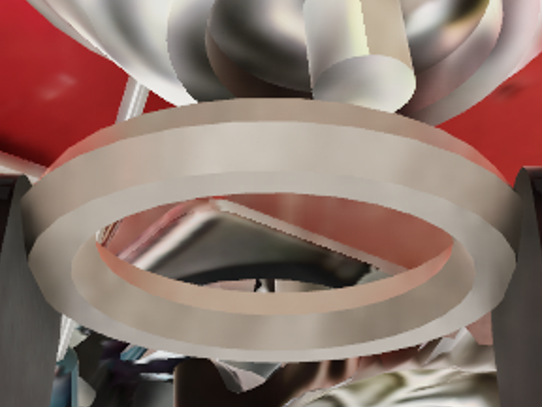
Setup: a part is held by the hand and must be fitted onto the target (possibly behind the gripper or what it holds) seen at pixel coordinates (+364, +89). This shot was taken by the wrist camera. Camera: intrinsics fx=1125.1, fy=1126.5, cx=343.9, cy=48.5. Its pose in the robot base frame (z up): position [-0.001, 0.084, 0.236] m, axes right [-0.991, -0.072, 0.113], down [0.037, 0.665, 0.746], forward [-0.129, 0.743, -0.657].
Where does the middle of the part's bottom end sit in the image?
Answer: (276, 219)
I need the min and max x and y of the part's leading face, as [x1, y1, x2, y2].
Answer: [27, 91, 520, 308]
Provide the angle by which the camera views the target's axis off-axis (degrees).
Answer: 51.1
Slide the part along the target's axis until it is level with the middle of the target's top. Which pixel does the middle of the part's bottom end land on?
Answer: (273, 183)
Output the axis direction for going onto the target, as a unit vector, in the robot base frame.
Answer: [0.00, 0.00, -1.00]
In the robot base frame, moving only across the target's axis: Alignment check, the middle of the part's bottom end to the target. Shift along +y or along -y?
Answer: -y
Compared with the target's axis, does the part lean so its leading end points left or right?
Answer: right
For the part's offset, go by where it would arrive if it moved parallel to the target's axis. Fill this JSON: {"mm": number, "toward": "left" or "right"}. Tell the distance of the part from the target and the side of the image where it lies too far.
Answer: {"mm": 8, "toward": "left"}
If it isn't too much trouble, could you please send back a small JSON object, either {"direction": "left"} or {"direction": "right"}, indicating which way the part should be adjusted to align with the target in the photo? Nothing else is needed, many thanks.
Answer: {"direction": "right"}
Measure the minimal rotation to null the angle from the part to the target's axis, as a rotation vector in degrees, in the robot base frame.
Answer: [8, -5, 0]
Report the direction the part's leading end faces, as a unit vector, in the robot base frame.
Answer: [-0.09, -0.14, -0.99]
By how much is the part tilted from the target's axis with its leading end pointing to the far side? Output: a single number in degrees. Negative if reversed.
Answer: -7.1
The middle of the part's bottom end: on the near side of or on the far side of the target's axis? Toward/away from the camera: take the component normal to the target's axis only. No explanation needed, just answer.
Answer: far side
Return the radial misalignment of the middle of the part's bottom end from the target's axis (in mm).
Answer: 14
